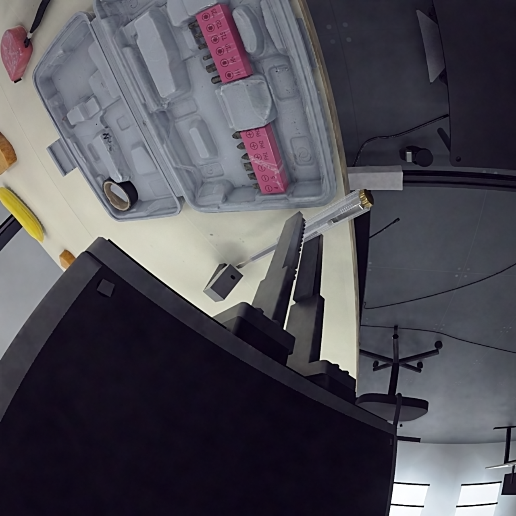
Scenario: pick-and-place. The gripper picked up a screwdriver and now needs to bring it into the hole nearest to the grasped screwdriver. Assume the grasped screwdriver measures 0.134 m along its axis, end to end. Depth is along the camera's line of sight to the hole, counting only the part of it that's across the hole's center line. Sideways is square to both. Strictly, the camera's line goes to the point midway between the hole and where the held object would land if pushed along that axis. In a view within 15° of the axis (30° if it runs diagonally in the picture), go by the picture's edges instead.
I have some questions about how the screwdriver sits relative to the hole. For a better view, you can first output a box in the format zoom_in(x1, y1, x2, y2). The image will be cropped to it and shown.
zoom_in(200, 230, 300, 330)
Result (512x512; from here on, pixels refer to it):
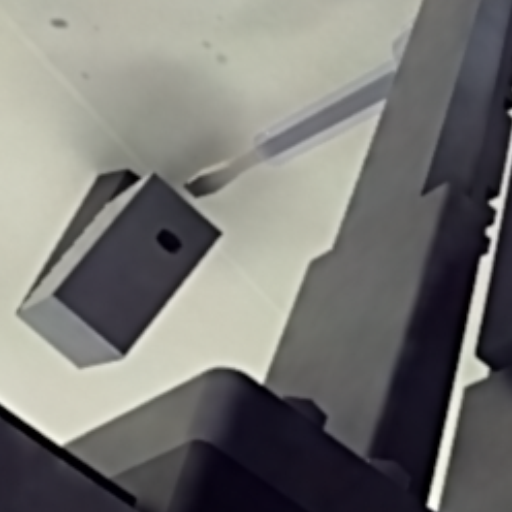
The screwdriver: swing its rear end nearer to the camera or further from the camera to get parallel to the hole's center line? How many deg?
nearer, 18.4 degrees
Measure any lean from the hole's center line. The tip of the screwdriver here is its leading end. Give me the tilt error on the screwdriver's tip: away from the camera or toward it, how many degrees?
Toward the camera, 18.4°
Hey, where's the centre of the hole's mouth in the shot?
(169, 241)
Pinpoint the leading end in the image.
(189, 191)
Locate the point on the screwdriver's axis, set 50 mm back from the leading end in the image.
(376, 91)
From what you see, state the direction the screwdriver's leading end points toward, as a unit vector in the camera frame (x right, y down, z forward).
[-0.60, 0.32, 0.74]
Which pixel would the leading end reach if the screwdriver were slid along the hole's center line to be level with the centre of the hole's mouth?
(165, 206)
